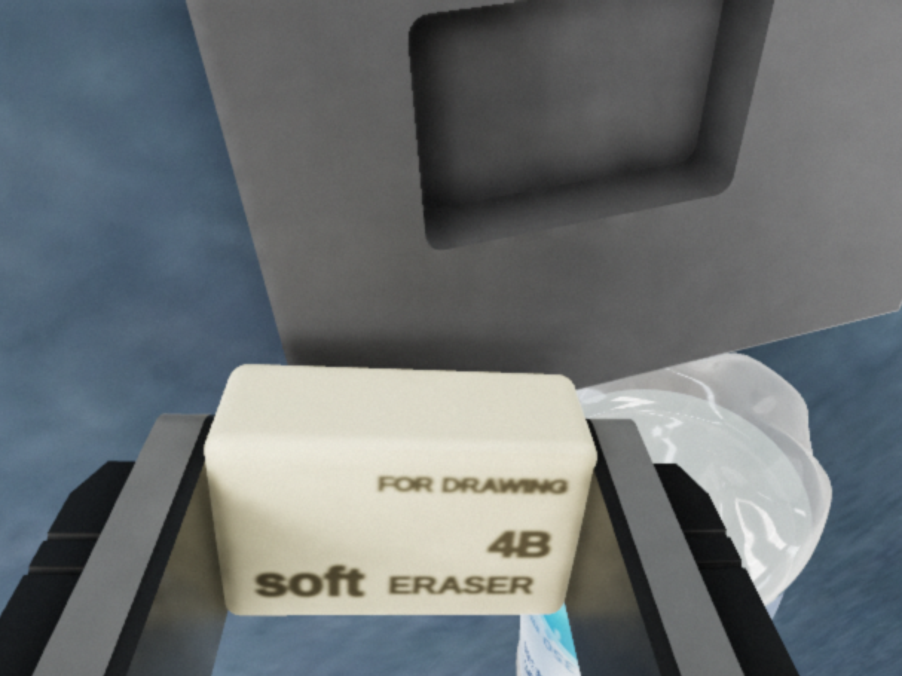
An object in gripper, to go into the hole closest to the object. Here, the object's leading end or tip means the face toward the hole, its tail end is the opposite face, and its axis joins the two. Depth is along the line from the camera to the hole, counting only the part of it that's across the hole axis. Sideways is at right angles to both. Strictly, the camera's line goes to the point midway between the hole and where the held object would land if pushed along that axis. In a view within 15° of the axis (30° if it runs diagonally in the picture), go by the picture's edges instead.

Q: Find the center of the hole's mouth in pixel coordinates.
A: (593, 118)
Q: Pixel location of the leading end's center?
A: (402, 449)
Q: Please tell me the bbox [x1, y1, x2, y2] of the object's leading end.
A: [232, 357, 573, 525]
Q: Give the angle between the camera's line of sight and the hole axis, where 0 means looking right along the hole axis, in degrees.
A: 35 degrees
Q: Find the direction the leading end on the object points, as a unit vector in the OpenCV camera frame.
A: [-0.08, -0.53, 0.84]
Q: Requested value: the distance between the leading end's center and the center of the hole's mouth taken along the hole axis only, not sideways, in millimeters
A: 12.4 mm
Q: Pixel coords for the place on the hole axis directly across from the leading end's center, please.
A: (642, 168)
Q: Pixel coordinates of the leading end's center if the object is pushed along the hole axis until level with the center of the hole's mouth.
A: (382, 383)
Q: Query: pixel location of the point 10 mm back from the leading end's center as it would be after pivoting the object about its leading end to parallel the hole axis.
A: (422, 512)
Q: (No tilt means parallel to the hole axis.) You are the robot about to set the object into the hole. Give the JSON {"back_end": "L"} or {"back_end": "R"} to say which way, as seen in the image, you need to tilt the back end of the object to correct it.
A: {"back_end": "R"}
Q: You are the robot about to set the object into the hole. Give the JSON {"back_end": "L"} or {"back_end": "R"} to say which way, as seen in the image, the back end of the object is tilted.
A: {"back_end": "L"}
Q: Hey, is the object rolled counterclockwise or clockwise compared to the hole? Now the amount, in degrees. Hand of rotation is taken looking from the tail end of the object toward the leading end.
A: clockwise, 9 degrees
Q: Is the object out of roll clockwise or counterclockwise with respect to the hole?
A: clockwise
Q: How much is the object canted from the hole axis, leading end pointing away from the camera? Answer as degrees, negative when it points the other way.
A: 14
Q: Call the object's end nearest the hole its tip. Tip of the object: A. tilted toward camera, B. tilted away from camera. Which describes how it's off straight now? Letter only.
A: B
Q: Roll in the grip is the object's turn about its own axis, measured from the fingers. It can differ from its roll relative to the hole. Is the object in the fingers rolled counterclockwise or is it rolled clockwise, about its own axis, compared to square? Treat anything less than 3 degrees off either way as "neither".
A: neither
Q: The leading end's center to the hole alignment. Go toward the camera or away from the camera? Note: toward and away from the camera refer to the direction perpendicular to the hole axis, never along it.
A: toward
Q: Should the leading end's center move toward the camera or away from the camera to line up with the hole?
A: toward
